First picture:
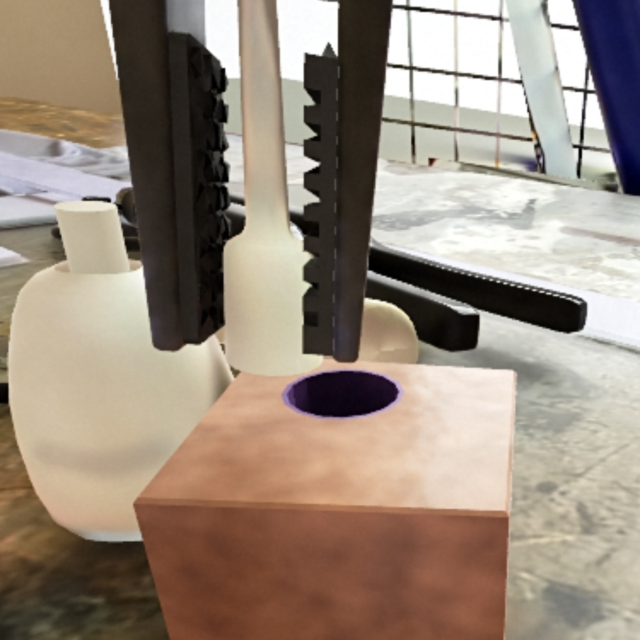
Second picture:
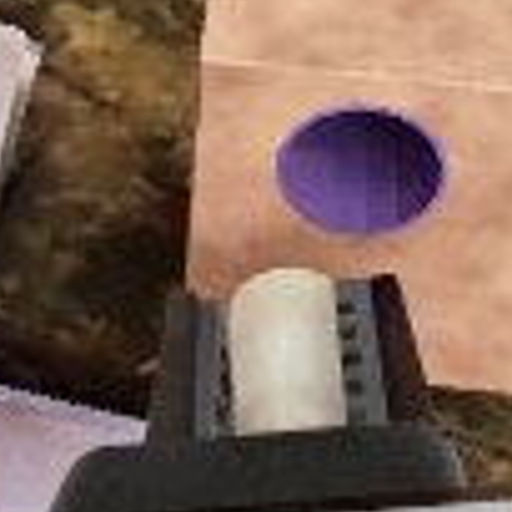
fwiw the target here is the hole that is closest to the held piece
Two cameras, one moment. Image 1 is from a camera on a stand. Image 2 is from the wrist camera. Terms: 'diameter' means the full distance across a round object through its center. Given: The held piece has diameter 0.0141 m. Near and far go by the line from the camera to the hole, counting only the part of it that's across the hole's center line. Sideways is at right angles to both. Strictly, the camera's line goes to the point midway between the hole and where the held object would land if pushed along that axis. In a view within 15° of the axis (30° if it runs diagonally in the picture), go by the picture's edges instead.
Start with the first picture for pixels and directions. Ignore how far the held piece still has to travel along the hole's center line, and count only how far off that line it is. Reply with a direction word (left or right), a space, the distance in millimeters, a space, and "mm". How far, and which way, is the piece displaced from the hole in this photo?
left 10.3 mm

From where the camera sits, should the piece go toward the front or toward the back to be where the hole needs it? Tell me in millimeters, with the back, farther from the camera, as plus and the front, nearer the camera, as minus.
+9.5 mm

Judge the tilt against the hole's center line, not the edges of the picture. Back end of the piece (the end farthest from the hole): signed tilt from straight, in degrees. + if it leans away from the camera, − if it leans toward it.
2°

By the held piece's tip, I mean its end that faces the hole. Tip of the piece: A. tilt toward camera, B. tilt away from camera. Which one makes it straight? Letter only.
B

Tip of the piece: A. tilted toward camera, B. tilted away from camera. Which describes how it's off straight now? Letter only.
A

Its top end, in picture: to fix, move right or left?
left

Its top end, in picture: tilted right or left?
right
